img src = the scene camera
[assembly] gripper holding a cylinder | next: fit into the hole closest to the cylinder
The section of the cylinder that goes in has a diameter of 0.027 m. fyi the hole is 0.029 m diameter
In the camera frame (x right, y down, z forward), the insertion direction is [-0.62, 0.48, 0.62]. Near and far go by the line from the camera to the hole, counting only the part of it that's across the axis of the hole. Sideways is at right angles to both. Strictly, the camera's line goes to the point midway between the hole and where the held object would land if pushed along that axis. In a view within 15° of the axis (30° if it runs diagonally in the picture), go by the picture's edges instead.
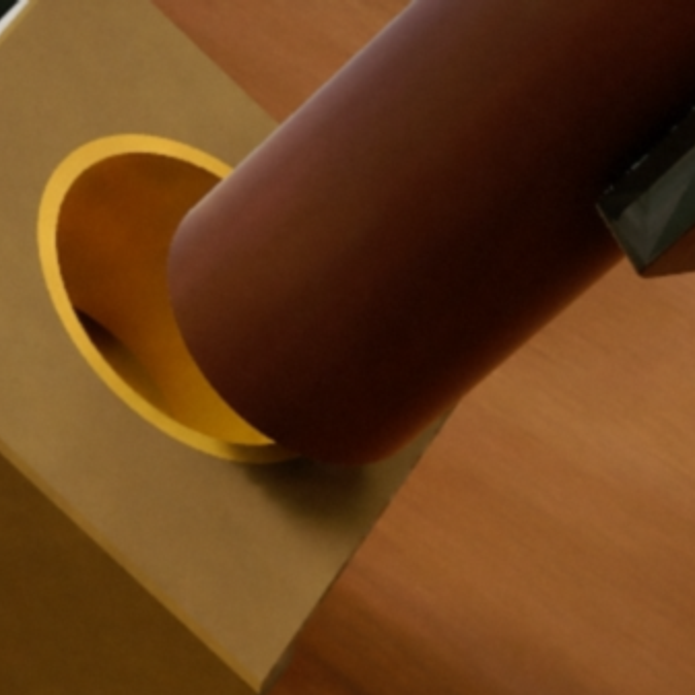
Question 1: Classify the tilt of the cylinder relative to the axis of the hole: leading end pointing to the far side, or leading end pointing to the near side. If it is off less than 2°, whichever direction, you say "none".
none
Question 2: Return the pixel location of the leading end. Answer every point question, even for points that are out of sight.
x=299, y=327
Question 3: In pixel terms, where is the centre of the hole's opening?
x=198, y=296
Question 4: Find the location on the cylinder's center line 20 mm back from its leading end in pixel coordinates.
x=435, y=205
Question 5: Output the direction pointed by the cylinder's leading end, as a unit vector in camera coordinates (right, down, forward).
[-0.61, 0.48, 0.64]
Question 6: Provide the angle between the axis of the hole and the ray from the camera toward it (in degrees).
49.7
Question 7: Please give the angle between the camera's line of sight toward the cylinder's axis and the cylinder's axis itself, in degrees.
49.0
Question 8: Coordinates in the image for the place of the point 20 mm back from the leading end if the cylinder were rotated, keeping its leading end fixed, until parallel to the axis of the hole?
x=439, y=205
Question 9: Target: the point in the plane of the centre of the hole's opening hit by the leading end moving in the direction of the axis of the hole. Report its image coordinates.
x=254, y=367
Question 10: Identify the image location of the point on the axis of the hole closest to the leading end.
x=243, y=256
